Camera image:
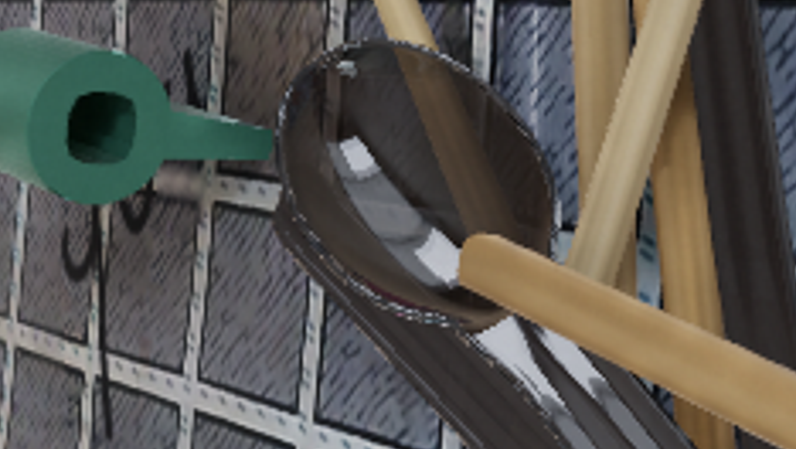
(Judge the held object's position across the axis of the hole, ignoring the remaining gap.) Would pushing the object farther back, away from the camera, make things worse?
Yes
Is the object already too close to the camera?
No
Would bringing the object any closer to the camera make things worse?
No
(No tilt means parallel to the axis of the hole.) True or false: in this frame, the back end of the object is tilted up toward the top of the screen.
False
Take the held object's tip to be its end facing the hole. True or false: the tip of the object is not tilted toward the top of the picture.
False
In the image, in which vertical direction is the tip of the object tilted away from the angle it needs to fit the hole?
Up
